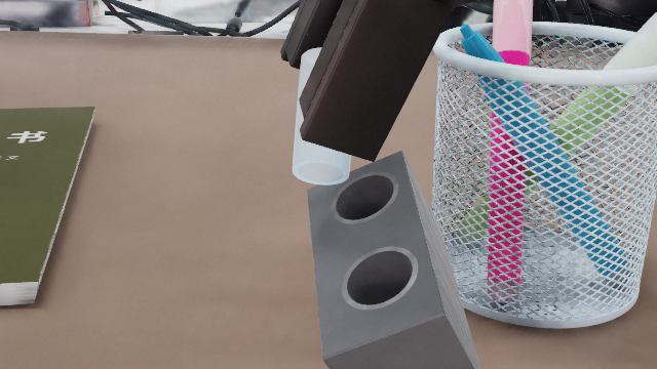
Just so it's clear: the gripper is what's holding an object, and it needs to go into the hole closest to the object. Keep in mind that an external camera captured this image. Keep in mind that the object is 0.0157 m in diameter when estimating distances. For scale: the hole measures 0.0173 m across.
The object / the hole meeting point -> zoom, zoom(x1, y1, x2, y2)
zoom(260, 130, 430, 300)
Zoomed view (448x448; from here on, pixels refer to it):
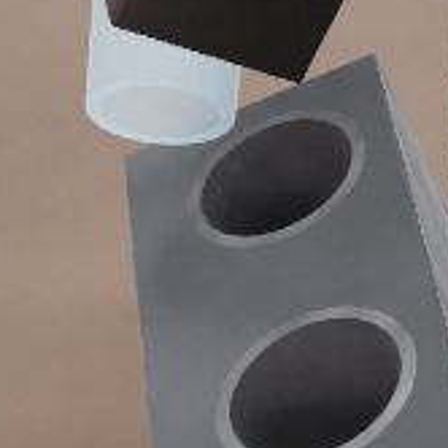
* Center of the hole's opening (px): (275, 176)
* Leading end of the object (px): (160, 111)
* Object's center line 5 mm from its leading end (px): (164, 66)
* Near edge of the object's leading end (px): (181, 144)
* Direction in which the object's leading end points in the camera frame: [-0.09, 0.90, 0.43]
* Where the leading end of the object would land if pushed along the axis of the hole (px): (214, 204)
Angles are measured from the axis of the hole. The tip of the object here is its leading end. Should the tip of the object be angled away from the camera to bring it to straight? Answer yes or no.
yes
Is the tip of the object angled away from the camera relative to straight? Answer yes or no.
no
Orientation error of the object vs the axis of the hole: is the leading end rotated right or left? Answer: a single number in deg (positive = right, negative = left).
-32
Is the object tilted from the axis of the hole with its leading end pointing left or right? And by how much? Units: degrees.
Left, 32°
